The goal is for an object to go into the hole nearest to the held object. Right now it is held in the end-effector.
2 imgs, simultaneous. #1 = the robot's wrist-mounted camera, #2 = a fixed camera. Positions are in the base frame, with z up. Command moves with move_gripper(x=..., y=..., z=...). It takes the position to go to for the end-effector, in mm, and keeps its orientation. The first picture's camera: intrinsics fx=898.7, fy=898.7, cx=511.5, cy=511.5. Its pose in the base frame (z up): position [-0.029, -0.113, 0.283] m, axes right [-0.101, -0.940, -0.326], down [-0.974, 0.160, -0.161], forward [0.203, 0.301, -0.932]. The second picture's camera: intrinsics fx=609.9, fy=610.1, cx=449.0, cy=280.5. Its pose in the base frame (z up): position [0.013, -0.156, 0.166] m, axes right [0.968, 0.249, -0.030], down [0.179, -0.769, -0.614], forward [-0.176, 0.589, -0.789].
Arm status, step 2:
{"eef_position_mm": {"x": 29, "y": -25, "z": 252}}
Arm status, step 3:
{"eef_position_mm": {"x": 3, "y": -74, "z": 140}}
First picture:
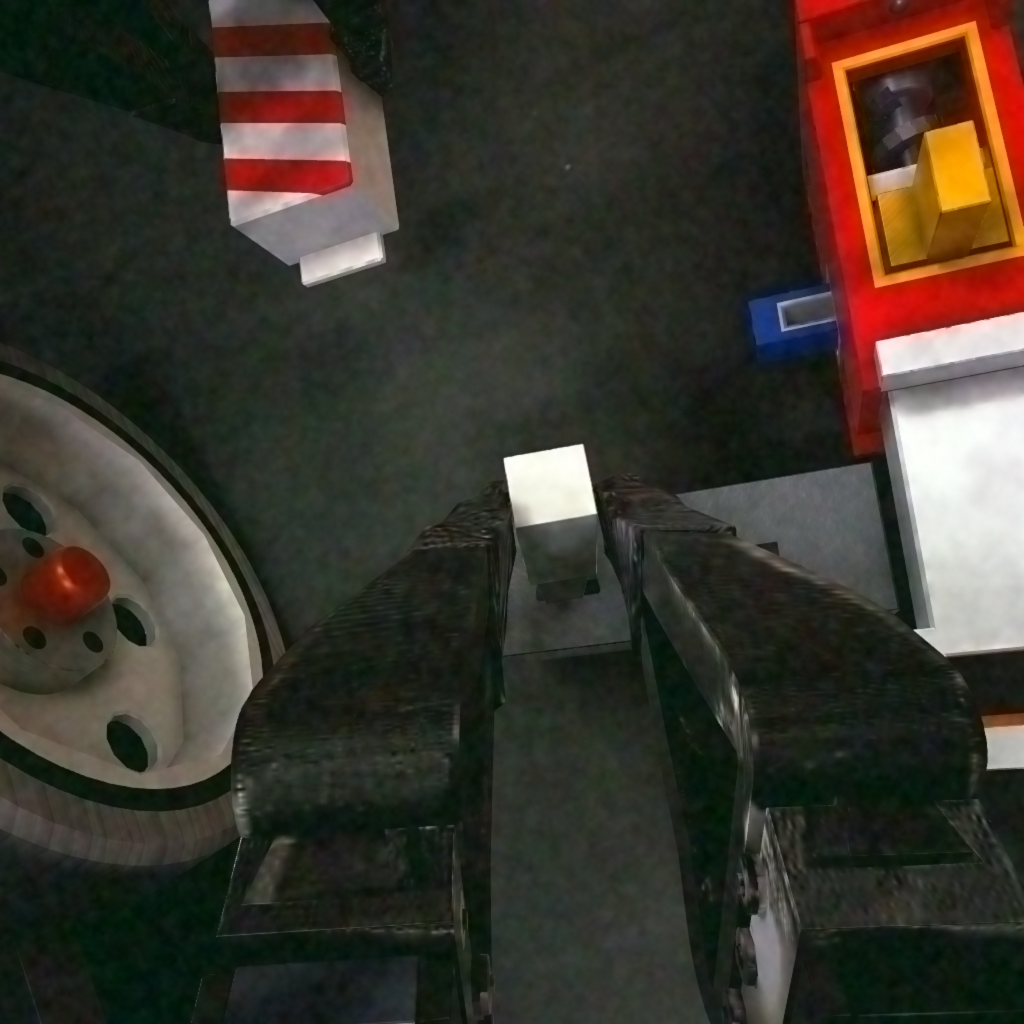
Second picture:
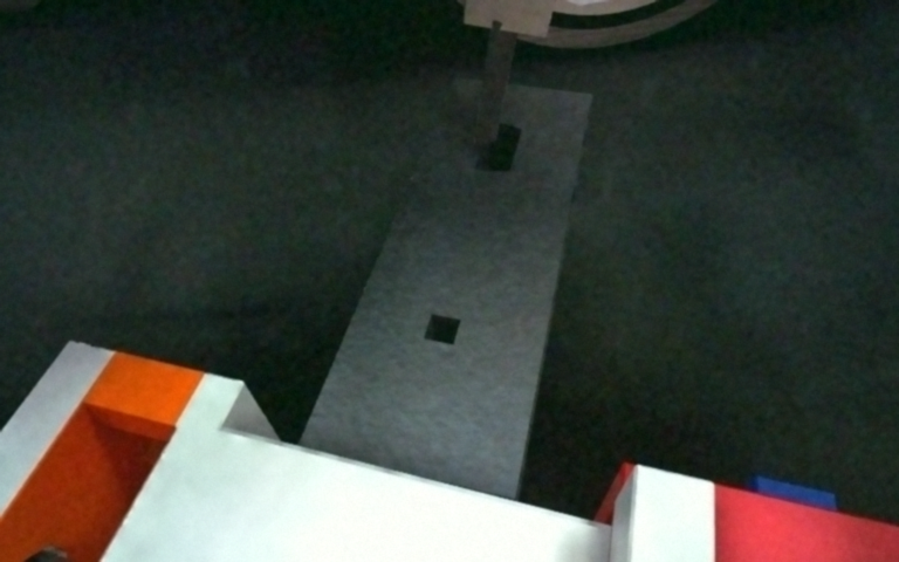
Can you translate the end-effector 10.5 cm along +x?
move_gripper(x=108, y=-74, z=140)
